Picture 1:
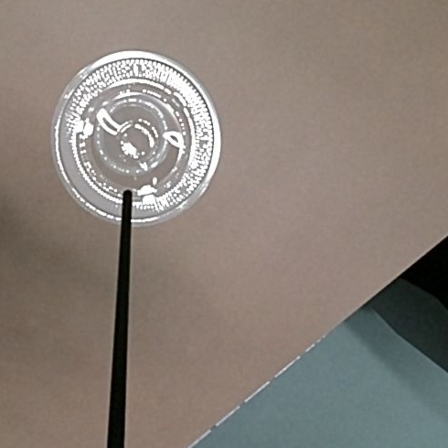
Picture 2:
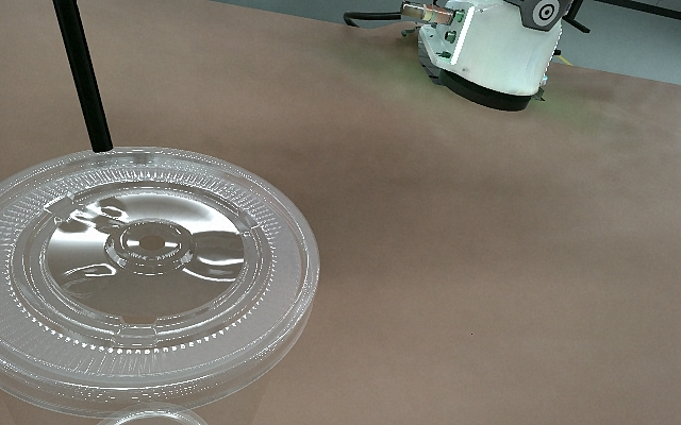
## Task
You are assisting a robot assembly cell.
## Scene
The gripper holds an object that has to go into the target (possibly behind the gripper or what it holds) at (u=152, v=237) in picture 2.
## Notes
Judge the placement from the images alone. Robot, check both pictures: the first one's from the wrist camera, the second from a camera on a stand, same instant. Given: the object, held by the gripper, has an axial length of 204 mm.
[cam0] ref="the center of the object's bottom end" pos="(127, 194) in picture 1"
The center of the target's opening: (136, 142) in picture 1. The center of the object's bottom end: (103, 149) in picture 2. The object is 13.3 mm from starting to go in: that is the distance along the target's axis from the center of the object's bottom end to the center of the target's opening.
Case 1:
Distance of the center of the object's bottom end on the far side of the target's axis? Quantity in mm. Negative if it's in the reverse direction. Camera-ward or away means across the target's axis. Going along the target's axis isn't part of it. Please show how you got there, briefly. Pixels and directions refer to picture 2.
Leading end at (103, 149), target at (152, 237)
Gap along the axis ≈ 13.3 mm
Pushed straight in, it lands at (104, 185)
Its miss has a component of 52.5 px away from the camera
Scale that way ≈ 2.06 px/mm
Offset = 52.5 / 2.06 = 25.5 mm
Answer: +25.5
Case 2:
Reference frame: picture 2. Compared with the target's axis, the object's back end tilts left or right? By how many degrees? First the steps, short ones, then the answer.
Leading end at (103, 149)
30 mm back along its center line: (76, 46)
If it were straight, that would be at (99, 55)
The difference has a component of 24.8 px left
At about 4.09 px/mm, that's 24.8 / 4.09 = 6.1 mm
Its back end leans asin(6.1 / 30) = 12° that way, so its leading end points right
Answer: left, 12°
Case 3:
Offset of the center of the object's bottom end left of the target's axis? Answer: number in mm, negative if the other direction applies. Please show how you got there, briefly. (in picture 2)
Leading end at (103, 149), target at (152, 237)
Gap along the axis ≈ 13.3 mm
Pushed straight in, it lands at (104, 185)
Its miss has a component of 46.5 px left
Scale that way ≈ 3.56 px/mm
Offset = 46.5 / 3.56 = 13.1 mm
Answer: +13.1
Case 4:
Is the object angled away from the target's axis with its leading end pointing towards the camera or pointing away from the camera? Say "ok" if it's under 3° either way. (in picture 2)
towards
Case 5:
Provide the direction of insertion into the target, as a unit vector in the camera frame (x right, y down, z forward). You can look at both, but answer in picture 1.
[-0.01, -0.29, 0.96]
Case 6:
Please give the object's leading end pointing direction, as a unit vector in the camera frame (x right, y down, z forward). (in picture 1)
[0.02, -0.63, 0.78]
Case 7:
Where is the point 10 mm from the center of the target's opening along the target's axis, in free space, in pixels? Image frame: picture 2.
(152, 210)
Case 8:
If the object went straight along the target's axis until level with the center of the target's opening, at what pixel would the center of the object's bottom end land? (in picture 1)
(127, 191)
